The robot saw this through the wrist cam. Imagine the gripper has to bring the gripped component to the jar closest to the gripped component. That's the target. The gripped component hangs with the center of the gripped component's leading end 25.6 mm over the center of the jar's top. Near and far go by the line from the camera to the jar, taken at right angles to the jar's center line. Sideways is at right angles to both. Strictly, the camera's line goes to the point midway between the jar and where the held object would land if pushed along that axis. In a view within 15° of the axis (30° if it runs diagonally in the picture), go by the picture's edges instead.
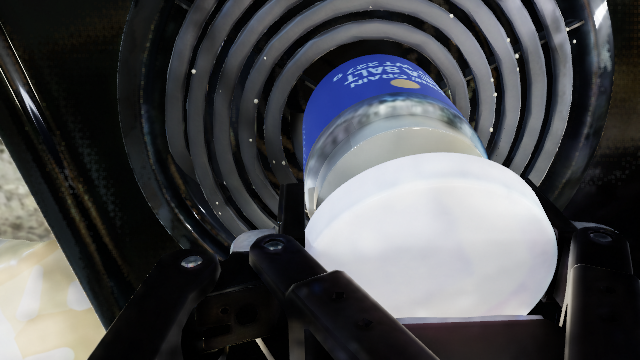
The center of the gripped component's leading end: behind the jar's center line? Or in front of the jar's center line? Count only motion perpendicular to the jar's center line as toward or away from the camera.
In front
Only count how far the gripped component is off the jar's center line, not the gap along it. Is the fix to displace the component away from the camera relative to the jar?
Yes
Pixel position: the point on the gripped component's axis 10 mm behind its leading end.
[427, 279]
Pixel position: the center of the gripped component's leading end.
[420, 252]
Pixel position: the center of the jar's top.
[406, 213]
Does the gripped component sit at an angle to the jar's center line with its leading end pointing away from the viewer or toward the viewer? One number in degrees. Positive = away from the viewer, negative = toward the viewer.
-10
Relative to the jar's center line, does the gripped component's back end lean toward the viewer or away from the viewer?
Away
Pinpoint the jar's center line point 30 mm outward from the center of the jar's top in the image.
[428, 268]
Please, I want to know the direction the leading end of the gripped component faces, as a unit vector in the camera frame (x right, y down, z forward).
[-0.04, -0.59, 0.81]
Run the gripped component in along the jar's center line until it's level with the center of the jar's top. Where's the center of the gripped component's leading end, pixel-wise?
[402, 207]
